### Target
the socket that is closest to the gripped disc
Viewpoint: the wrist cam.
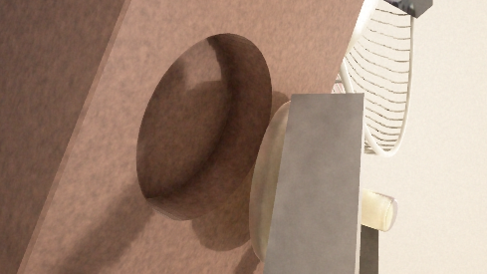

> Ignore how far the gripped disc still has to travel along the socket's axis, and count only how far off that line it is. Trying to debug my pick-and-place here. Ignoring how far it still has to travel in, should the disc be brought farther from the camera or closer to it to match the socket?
Closer
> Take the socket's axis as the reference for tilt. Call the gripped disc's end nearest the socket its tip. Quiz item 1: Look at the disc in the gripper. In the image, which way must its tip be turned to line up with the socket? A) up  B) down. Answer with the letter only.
A
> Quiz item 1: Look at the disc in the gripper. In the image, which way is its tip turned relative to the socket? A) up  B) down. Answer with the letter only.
B
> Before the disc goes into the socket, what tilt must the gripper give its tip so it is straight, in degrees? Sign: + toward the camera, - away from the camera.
-10.4°
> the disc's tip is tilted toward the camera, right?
yes
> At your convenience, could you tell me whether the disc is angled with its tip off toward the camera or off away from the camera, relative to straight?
Toward
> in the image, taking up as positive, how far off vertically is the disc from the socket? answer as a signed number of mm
-4.9 mm
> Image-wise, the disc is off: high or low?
Low
